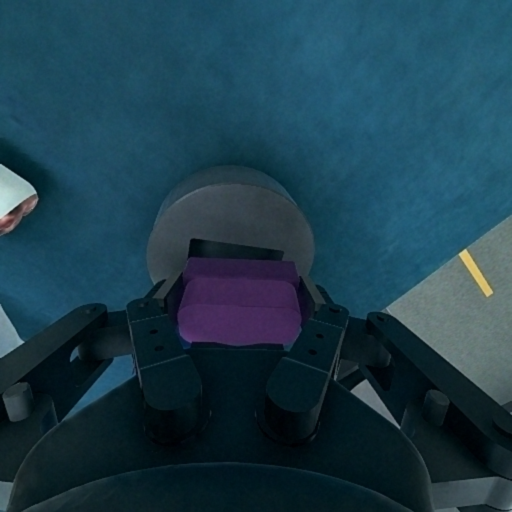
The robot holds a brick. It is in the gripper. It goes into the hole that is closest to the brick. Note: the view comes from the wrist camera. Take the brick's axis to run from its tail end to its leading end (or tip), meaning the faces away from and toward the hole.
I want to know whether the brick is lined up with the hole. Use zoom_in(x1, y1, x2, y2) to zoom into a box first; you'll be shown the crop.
zoom_in(130, 200, 340, 410)
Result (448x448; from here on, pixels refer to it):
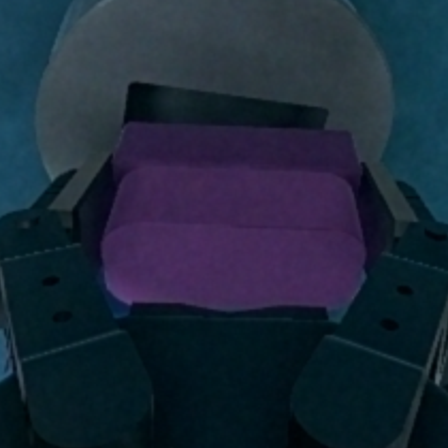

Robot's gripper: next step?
Swing the brick's tail end 8° right, pivoting on its leading end. Roll it 11° clockwise, as seen from its tail end. Move the brick 2.6 mm left and 2.1 mm farther from the camera. Then slide it straight in.
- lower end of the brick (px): (238, 170)
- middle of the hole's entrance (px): (224, 137)
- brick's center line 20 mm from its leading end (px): (236, 217)
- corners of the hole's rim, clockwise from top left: (128, 80), (330, 108), (302, 184), (116, 166)
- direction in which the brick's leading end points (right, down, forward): [-0.02, -0.55, 0.84]
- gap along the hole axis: 20.9 mm
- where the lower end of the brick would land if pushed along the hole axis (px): (230, 131)
